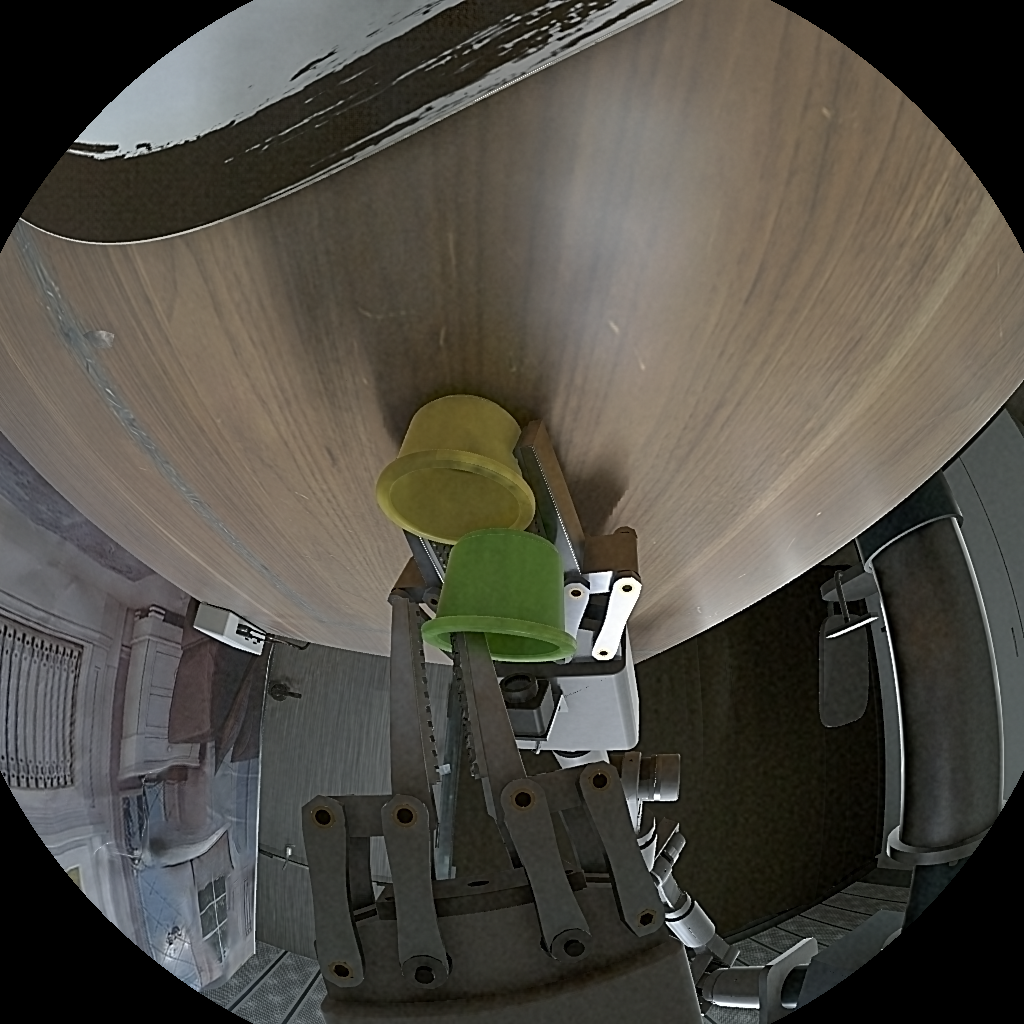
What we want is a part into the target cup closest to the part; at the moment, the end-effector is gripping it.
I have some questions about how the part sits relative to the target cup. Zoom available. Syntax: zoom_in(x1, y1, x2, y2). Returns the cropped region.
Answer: zoom_in(300, 420, 630, 750)
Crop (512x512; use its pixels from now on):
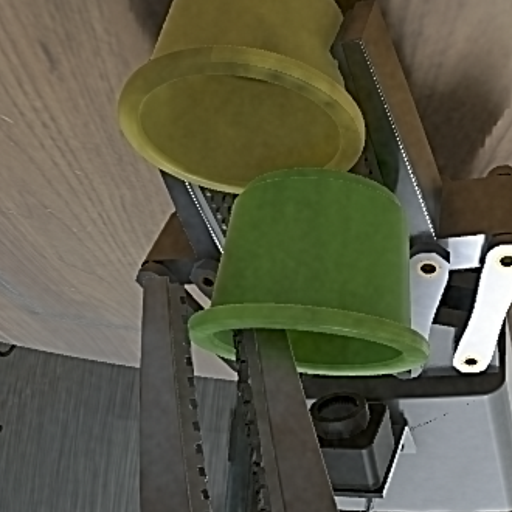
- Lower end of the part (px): [321, 206]
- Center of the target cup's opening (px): [238, 139]
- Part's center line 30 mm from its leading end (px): [308, 334]
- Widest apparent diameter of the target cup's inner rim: 206 px
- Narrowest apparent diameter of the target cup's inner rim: 106 px
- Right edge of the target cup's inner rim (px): [341, 151]
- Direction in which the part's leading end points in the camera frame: [0.09, -0.85, 0.52]
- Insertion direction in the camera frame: [0.06, -0.85, 0.52]
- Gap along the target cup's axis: 8.5 mm
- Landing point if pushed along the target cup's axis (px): [324, 173]
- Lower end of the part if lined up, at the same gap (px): [233, 173]
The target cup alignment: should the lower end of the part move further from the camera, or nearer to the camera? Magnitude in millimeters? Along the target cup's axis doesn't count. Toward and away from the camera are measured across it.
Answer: Nearer, 11.0 mm
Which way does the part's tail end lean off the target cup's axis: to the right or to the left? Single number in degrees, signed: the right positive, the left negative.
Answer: -1.5
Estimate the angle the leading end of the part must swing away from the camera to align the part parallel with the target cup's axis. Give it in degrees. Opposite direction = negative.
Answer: 0.3
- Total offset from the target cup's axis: 22.9 mm
